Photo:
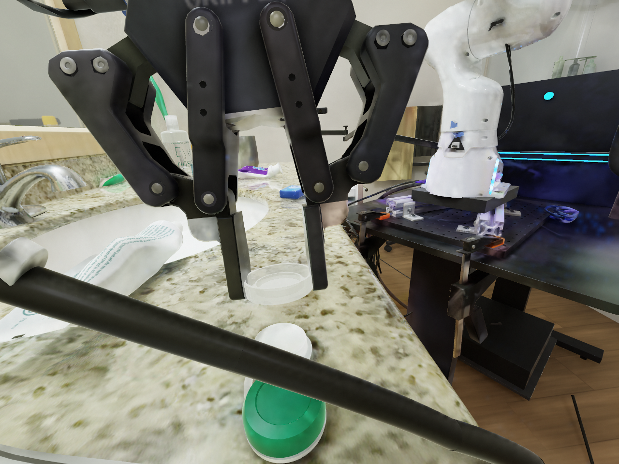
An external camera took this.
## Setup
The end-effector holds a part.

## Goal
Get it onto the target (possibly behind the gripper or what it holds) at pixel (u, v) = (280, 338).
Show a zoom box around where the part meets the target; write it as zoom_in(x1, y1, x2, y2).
zoom_in(230, 240, 380, 390)
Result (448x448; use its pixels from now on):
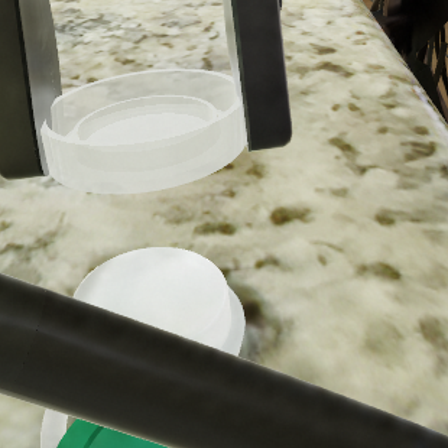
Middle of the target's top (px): (149, 295)
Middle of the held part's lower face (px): (148, 145)
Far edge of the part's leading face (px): (144, 110)
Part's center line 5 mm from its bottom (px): (144, 115)
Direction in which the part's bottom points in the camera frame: [0.09, 0.98, 0.20]
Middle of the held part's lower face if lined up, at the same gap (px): (133, 139)
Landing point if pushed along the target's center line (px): (163, 303)
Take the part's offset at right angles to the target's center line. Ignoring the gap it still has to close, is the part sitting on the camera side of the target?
Yes
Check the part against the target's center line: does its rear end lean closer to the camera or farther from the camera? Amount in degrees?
Farther, 10 deg
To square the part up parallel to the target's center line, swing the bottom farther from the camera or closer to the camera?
Farther
